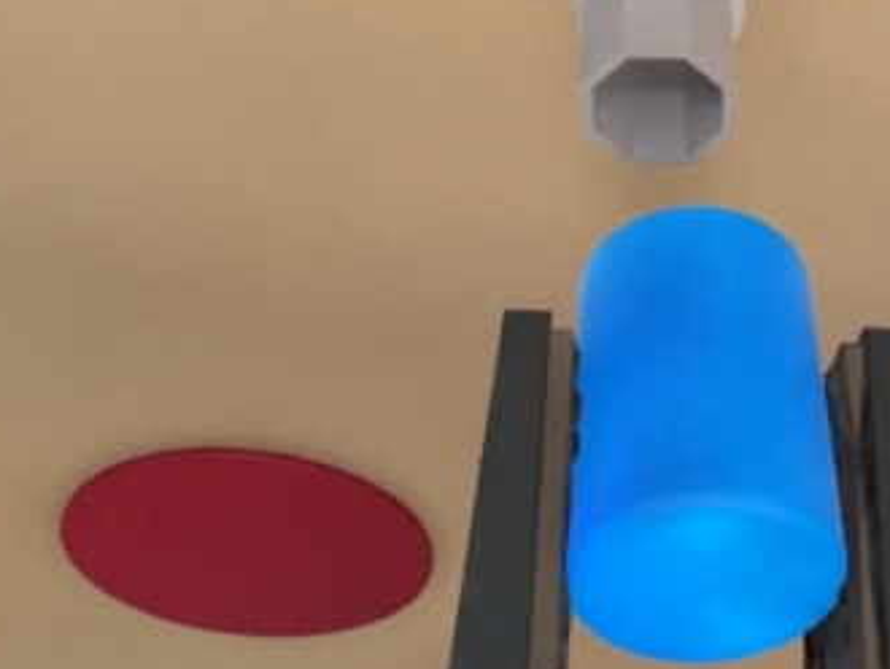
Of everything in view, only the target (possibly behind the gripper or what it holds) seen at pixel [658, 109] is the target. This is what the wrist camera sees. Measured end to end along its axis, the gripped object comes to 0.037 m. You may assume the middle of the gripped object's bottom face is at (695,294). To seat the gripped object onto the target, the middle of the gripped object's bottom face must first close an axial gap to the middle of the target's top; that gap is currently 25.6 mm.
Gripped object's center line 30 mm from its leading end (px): (704,523)
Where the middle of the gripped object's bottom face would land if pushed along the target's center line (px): (693,132)
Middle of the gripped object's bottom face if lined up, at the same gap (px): (656,273)
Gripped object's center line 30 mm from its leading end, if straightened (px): (700,543)
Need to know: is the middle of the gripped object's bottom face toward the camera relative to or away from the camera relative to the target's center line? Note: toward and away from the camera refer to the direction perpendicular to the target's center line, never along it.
Away
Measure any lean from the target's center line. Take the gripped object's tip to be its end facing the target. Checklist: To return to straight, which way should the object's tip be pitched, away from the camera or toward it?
The tip should be pitched 6° toward the camera.
